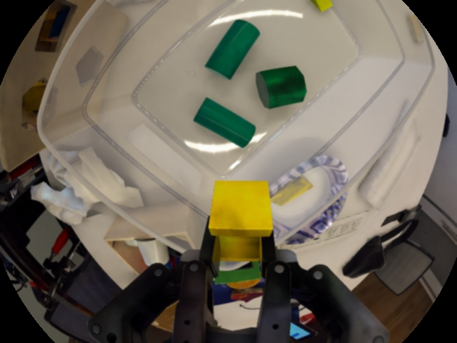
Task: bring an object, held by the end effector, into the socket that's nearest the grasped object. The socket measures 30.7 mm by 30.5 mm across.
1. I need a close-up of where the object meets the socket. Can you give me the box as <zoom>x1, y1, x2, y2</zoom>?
<zoom>180, 180, 300, 300</zoom>
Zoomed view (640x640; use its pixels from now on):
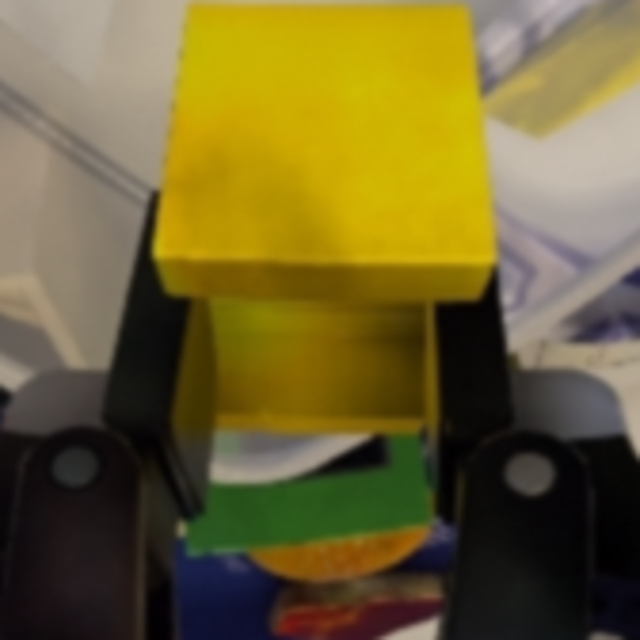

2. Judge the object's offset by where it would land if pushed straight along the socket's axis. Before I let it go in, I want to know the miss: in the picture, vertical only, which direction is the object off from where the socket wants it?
Up

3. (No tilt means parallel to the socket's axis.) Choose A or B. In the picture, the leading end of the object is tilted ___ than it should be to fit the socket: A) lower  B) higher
A

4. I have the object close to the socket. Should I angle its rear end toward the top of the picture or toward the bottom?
Bottom

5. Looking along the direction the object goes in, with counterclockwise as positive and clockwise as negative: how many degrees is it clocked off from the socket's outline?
-9°

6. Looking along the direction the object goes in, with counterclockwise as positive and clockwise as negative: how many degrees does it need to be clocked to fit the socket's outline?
9°

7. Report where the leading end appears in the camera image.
(318, 340)

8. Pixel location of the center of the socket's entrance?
(310, 407)

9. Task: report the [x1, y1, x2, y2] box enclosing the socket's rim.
[235, 334, 386, 480]

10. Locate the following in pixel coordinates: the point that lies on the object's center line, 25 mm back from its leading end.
(321, 270)

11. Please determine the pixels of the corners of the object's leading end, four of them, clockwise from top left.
(226, 249), (415, 252), (420, 435), (210, 430)

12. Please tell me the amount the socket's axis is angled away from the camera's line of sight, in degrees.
4°

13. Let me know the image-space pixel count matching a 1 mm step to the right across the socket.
4.5

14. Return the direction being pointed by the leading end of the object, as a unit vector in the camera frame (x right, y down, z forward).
[0.04, 0.71, 0.71]

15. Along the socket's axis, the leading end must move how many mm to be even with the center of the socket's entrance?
Unclear when looking along the axis: roughly 65 to 87 mm. A look from the side would settle it.

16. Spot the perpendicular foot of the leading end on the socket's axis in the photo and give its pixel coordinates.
(315, 369)

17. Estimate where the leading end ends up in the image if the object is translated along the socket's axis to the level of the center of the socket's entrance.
(312, 388)

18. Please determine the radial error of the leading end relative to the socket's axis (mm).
4.4 mm
